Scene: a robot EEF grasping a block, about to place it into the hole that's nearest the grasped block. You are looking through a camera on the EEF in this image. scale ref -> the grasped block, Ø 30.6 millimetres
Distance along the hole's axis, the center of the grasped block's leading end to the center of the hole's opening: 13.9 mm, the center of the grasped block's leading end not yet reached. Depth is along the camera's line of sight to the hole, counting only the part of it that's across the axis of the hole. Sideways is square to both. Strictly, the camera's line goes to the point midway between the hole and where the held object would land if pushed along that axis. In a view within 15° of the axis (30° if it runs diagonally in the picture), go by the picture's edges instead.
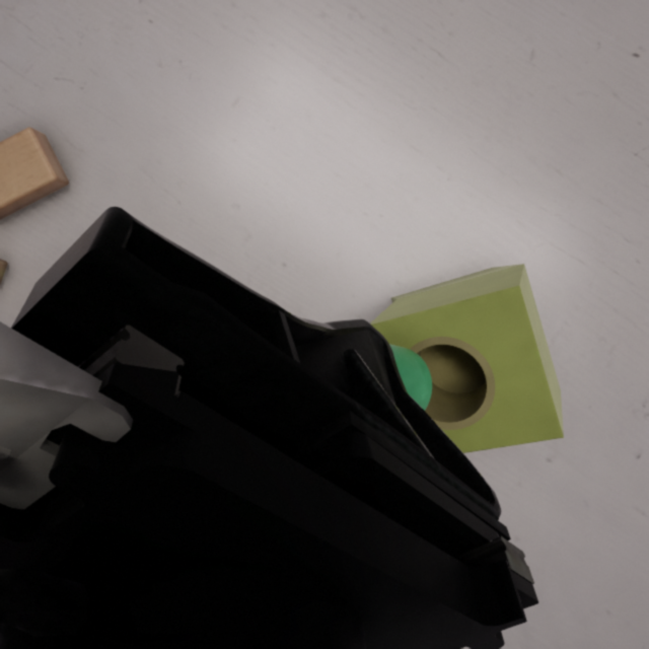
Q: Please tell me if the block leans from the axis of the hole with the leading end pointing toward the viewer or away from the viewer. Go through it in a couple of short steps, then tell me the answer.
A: Leading end at (397, 386)
10 mm back along its center line: (385, 384)
If it were straight, that would be at (391, 395)
The difference has a component of 5.1 px toward the viewer
At about 2.41 px/mm, that's 5.1 / 2.41 = 2.1 mm
Its rear end leans asin(2.1 / 10) = 12° that way, so its leading end points away from the viewer
Answer: Away
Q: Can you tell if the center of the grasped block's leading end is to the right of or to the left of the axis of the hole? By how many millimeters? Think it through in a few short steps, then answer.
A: Leading end at (397, 386), hole at (444, 384)
Gap along the axis ≈ 13.9 mm
Pushed straight in, it lands at (405, 374)
Its miss has a component of 38.7 px to the left
Scale that way ≈ 2.5 px/mm
Offset = 38.7 / 2.5 = 15.5 mm
Answer: 15.5 mm left
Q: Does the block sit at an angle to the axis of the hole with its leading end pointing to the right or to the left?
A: Right
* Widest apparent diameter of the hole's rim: 84 px
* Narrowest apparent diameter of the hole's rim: 75 px
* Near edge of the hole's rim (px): (464, 350)
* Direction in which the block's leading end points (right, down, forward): [0.56, 0.14, 0.82]
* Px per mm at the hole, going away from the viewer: 2.3
